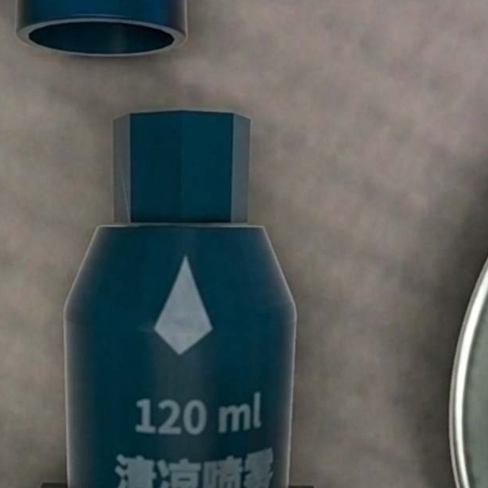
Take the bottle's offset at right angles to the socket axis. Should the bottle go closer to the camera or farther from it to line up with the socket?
Farther

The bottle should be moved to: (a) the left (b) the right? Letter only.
a

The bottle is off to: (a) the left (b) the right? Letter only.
b
